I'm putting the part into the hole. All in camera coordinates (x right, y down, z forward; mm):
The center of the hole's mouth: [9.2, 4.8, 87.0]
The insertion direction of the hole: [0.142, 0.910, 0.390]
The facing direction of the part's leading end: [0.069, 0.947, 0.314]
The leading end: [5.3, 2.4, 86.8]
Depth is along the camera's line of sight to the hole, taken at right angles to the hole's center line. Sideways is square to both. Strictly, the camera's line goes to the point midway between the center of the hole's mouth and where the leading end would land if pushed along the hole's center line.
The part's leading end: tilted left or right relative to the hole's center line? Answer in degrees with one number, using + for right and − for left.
-4.0
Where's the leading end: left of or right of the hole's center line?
Left
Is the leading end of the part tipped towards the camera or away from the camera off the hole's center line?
Towards
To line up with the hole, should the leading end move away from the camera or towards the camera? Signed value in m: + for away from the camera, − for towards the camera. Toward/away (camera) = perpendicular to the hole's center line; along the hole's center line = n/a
-0.0007
